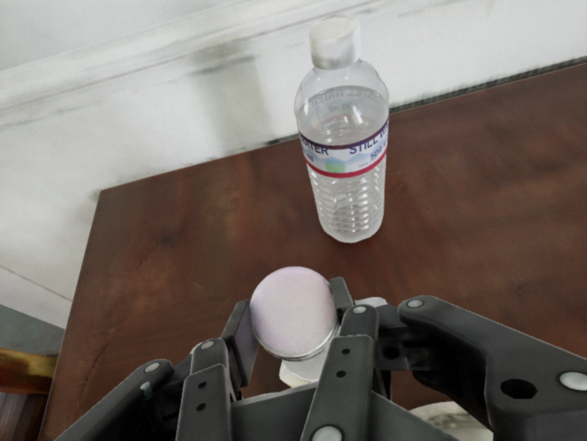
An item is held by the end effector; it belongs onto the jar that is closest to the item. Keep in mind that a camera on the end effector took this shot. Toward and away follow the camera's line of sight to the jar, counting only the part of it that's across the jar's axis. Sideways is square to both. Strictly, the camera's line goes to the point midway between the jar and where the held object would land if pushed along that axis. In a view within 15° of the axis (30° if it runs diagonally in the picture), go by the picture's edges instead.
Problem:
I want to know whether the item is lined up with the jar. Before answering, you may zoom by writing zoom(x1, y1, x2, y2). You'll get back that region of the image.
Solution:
zoom(230, 250, 390, 410)
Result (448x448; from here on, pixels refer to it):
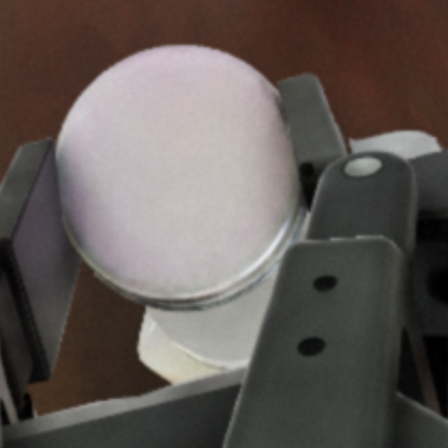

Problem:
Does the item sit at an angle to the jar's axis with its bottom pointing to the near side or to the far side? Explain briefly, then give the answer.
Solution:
Bottom at (184, 177)
10 mm back along its center line: (174, 164)
If it were straight, that would be at (173, 157)
The difference has a component of 6.4 px to the near side
At about 5.6 px/mm, that's 6.4 / 5.6 = 1.1 mm
Its upper end leans asin(1.1 / 10) = 6° that way, so its bottom points to the far side
Final answer: far side

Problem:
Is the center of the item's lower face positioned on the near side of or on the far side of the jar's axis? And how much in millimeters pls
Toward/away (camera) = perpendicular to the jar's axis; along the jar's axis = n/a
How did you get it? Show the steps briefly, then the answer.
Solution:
Bottom at (184, 177), jar at (230, 253)
Gap along the axis ≈ 26.4 mm
Pushed straight on, it lands at (209, 220)
Its miss has a component of 39.0 px to the far side
Scale that way ≈ 5.04 px/mm
Offset = 39.0 / 5.04 = 7.7 mm
Final answer: 7.7 mm to the far side

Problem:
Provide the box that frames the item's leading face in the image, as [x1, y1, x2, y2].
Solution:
[63, 59, 310, 311]

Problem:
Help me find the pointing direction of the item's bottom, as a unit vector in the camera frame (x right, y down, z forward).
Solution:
[0.17, 0.46, 0.87]

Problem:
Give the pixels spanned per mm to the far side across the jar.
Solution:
5.2

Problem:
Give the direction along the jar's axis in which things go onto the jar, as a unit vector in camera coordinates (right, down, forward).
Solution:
[0.20, 0.56, 0.81]

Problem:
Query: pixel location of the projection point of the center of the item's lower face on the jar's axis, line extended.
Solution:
(207, 213)
